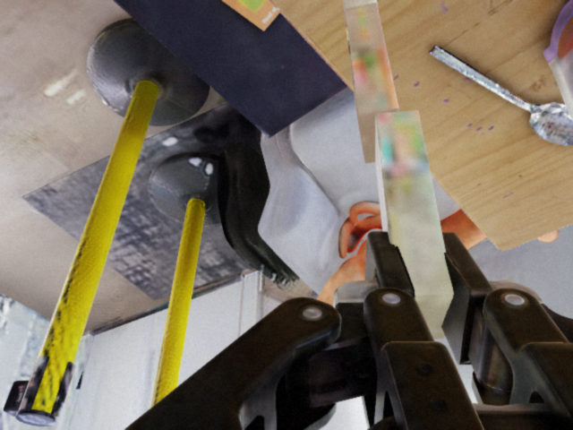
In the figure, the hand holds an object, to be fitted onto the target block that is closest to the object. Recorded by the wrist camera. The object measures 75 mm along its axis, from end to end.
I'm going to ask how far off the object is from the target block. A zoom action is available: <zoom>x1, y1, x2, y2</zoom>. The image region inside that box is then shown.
<zoom>240, 90, 540, 390</zoom>
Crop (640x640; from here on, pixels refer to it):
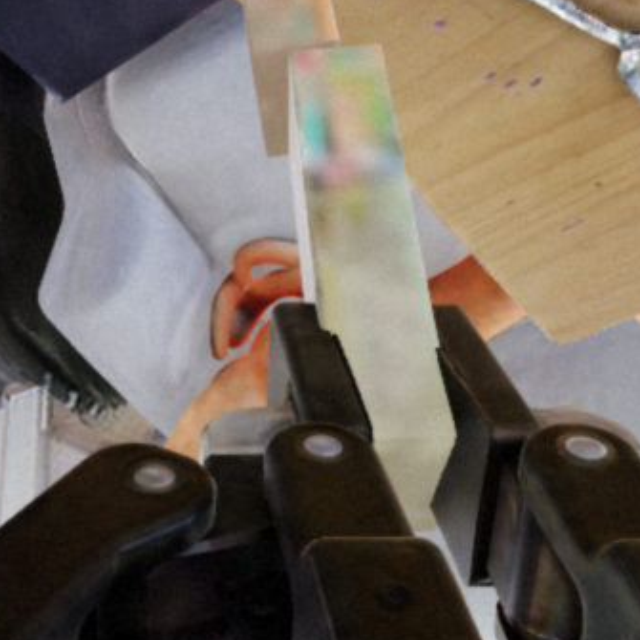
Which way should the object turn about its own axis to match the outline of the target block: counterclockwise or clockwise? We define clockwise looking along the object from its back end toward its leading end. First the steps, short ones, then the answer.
Across its leading end, its midline runs from [288, 106] to [376, 99]
Matched to the target block, that would run from [288, 109] to [376, 96]
So it's rolled about 6° clockwise
Answer: Counterclockwise
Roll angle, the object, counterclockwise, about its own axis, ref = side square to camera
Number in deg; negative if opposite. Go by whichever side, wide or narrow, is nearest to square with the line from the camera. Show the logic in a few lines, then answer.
Across its leading end, its midline runs from [288, 106] to [376, 99]
Square to the camera, that would run from [289, 110] to [376, 95]
So it's rolled about 8° clockwise
Answer: -8
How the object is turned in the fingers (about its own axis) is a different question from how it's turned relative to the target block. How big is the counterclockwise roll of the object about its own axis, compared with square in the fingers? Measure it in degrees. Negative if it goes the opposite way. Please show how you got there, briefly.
Across its leading end, its midline runs from [288, 106] to [376, 99]
Square in the fingers, that would run from [289, 102] to [376, 103]
So it's rolled about 7° counterclockwise
Answer: +7
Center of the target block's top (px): [301, 102]
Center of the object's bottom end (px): [332, 102]
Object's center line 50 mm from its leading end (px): [368, 334]
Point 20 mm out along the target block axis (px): [313, 183]
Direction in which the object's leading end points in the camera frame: [0.03, -0.76, 0.65]
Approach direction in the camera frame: [0.01, -0.75, 0.66]
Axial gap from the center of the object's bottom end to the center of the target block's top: 2.1 mm
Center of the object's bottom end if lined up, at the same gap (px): [302, 110]
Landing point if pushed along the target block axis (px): [331, 95]
